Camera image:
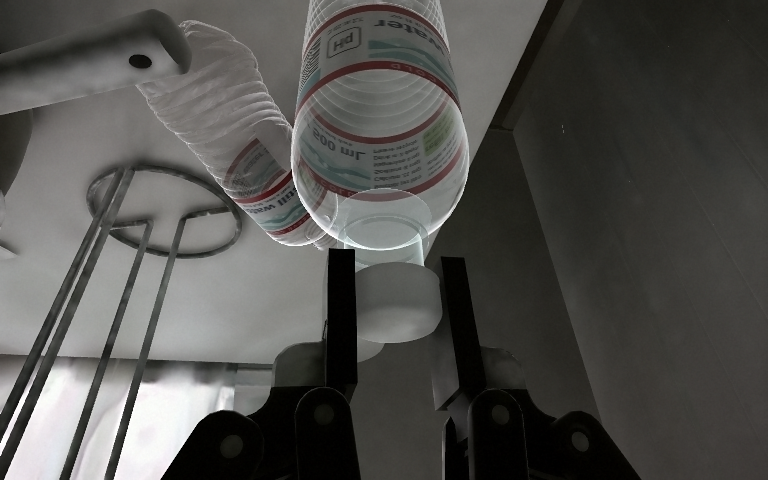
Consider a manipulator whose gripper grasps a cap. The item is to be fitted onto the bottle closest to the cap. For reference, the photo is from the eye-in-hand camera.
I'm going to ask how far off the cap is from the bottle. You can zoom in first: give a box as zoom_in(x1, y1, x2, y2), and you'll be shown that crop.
zoom_in(280, 170, 450, 340)
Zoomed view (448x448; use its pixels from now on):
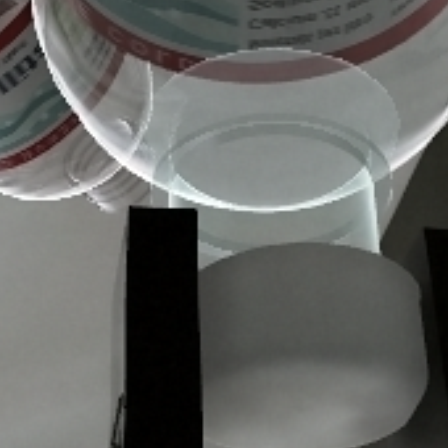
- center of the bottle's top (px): (271, 199)
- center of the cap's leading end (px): (296, 312)
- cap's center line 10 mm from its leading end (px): (302, 395)
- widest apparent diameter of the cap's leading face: 252 px
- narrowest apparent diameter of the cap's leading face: 128 px
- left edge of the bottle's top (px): (149, 205)
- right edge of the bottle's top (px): (393, 193)
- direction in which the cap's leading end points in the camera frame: [-0.05, -0.80, 0.59]
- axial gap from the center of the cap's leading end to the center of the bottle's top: 15 mm
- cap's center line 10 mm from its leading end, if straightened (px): (301, 395)
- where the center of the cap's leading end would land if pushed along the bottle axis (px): (290, 200)

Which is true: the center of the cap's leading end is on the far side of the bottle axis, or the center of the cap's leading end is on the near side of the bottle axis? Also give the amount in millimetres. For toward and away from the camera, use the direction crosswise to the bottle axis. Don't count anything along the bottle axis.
0 mm

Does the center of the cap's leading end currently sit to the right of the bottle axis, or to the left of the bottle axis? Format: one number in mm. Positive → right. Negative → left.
2

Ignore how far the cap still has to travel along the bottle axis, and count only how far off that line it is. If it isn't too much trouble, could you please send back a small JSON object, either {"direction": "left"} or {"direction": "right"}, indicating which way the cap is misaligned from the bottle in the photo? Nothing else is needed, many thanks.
{"direction": "right"}
